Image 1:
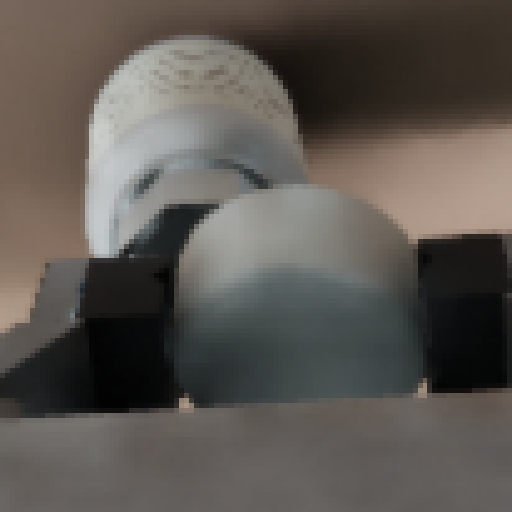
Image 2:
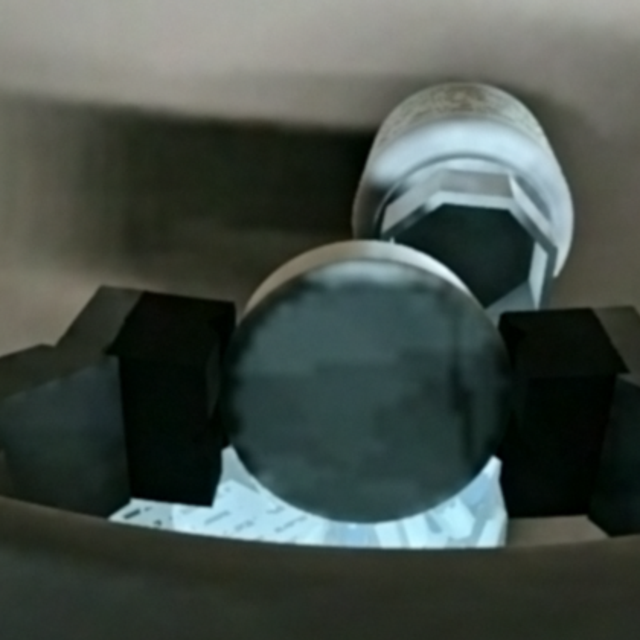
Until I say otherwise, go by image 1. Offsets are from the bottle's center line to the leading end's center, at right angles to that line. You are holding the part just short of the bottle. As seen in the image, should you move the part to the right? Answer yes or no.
No
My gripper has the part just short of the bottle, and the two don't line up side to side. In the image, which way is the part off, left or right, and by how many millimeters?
Right, 12 mm
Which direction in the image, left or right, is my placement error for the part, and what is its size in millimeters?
Right, 12 mm
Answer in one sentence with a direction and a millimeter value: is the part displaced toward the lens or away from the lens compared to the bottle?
It is displaced 6 mm toward the lens.
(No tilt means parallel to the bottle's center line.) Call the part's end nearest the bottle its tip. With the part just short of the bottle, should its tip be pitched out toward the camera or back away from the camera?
Back away from the camera
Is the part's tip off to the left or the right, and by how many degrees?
The right, 8°
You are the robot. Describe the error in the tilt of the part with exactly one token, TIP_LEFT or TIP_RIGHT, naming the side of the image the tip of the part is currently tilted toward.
TIP_RIGHT
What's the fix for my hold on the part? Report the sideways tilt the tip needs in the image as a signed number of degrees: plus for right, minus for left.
-8°
